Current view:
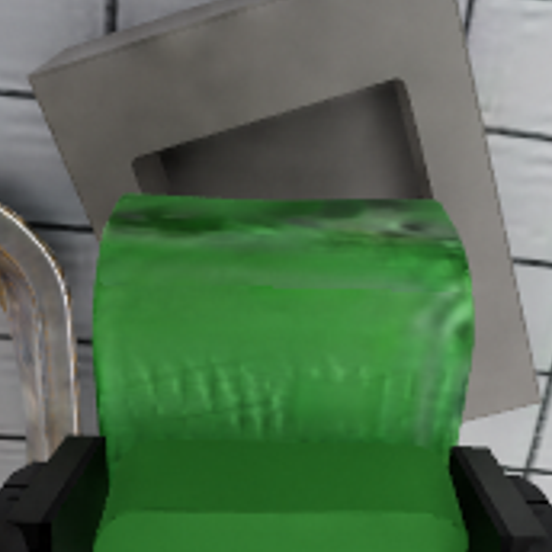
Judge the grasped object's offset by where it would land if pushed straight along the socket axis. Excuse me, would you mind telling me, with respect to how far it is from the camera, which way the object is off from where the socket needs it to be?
Too far from the camera
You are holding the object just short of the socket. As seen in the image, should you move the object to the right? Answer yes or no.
Yes
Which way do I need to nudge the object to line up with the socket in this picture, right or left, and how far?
Right, 6.9 mm
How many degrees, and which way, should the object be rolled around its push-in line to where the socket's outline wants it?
18° counterclockwise.
